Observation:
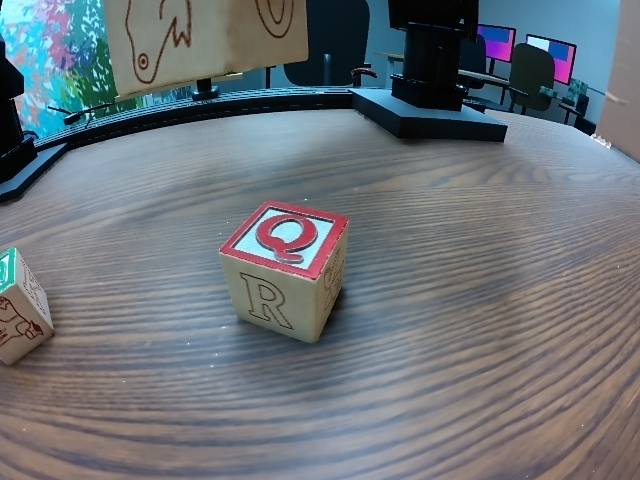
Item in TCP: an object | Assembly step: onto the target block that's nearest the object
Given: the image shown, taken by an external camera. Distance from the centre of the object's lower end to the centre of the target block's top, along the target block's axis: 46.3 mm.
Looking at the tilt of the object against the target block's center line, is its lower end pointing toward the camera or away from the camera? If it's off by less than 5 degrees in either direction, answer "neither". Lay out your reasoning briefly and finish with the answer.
Lower end at [215, 72]
10 mm back along its center line: [210, 26]
If it were straight, that would be at [212, 25]
The difference has a component of 0.2 px away from the camera
At about 0.64 px/mm, that's 0.2 / 0.64 = 0.3 mm
Its back end leans asin(0.3 / 10) = 2° that way, so its lower end points toward the camera
Answer: neither
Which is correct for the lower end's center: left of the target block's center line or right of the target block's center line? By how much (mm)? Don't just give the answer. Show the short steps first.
Lower end at [215, 72], target block at [286, 232]
Gap along the axis ≈ 46.3 mm
Pushed straight on, it lands at [239, 248]
Its miss has a component of 48.7 px left
Scale that way ≈ 3.52 px/mm
Offset = 48.7 / 3.52 = 13.8 mm
Answer: 13.8 mm left
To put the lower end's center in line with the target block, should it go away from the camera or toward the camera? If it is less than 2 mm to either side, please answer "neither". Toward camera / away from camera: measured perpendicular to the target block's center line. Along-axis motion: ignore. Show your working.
Lower end at [215, 72], target block at [286, 232]
Gap along the axis ≈ 46.3 mm
Pushed straight on, it lands at [239, 248]
Its miss has a component of 10.2 px toward the camera
Scale that way ≈ 2.18 px/mm
Offset = 10.2 / 2.18 = 4.7 mm
Answer: Away
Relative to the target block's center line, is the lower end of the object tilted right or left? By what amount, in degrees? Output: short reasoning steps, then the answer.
Lower end at [215, 72]
10 mm back along its center line: [210, 26]
If it were straight, that would be at [212, 25]
The difference has a component of 2.8 px left
At about 5.02 px/mm, that's 2.8 / 5.02 = 0.6 mm
Its back end leans asin(0.6 / 10) = 3° that way, so its lower end points right
Answer: 3 degrees right
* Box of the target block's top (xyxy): [214, 198, 350, 282]
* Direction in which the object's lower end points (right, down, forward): [0.04, 0.80, 0.60]
